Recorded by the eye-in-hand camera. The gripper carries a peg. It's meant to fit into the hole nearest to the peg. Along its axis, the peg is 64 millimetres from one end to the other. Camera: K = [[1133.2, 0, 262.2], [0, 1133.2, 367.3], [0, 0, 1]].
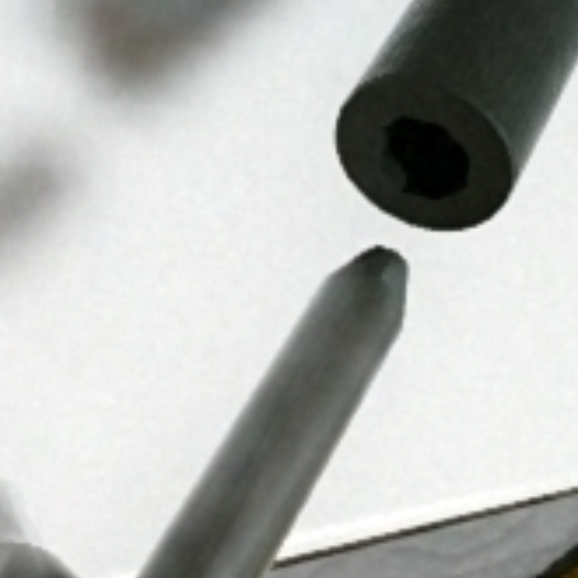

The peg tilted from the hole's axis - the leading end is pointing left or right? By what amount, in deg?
Right, 1°
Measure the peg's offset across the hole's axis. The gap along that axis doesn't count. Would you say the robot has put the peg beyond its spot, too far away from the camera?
Yes
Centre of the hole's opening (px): [420, 159]
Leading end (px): [387, 261]
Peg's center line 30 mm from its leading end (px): [215, 552]
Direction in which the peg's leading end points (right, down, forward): [0.45, -0.71, 0.54]
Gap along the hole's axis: 0.65 cm
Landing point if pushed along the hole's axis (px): [416, 211]
